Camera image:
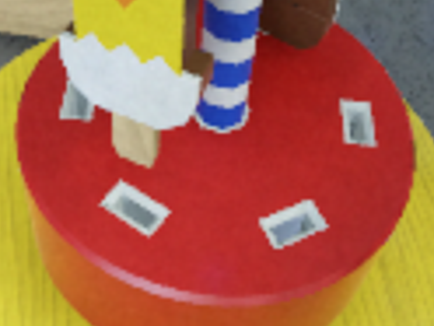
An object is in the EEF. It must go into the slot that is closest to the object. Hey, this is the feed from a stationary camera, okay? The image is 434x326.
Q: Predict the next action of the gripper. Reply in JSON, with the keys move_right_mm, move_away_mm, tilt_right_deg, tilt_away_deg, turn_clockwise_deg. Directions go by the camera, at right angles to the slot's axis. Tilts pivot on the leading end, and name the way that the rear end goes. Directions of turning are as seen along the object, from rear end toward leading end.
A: {"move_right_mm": 0.1, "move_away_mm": 0.3, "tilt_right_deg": -1, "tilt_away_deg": -2, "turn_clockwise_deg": 9}
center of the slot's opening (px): [135, 207]
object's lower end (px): [135, 159]
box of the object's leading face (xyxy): [116, 149, 154, 169]
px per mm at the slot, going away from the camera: 3.8
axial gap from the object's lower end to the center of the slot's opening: 17.6 mm
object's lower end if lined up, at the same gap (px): [135, 158]
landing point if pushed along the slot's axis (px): [134, 209]
